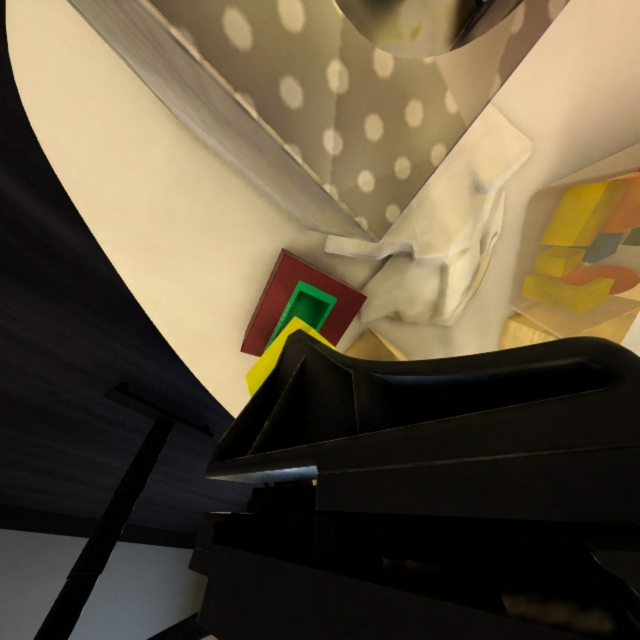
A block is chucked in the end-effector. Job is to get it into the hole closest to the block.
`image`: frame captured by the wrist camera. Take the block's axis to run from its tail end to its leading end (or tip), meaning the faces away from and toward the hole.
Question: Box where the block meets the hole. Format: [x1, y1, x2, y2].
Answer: [220, 250, 390, 420]
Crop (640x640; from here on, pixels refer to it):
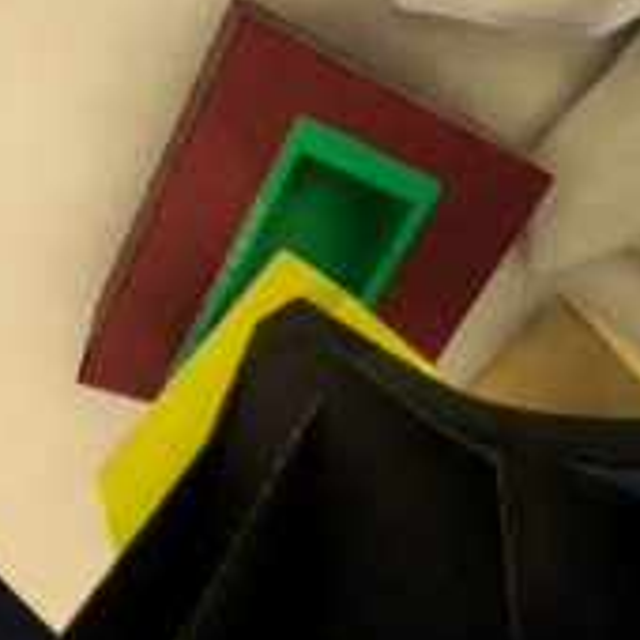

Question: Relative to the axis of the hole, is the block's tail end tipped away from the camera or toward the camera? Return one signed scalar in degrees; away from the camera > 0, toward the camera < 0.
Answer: -7

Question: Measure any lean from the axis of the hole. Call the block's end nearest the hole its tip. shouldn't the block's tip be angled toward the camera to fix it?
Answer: yes

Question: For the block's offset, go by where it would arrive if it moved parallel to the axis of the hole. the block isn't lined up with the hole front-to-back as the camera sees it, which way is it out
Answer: back, away from the camera

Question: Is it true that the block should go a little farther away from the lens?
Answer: No

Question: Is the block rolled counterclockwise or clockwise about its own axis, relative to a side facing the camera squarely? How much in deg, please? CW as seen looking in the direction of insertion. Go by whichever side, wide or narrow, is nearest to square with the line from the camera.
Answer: counterclockwise, 17 deg

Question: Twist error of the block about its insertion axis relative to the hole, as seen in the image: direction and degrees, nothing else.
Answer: clockwise 19°

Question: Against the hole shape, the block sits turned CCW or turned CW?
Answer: CW

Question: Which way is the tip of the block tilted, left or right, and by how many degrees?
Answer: Left, 17 degrees
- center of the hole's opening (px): (300, 285)
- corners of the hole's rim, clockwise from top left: (299, 150), (415, 203), (302, 397), (190, 363)
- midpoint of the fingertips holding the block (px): (339, 349)
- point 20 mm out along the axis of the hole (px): (312, 329)
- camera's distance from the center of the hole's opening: 17.1 cm
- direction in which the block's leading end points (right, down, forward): [-0.48, -0.28, 0.83]
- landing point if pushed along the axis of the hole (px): (235, 329)
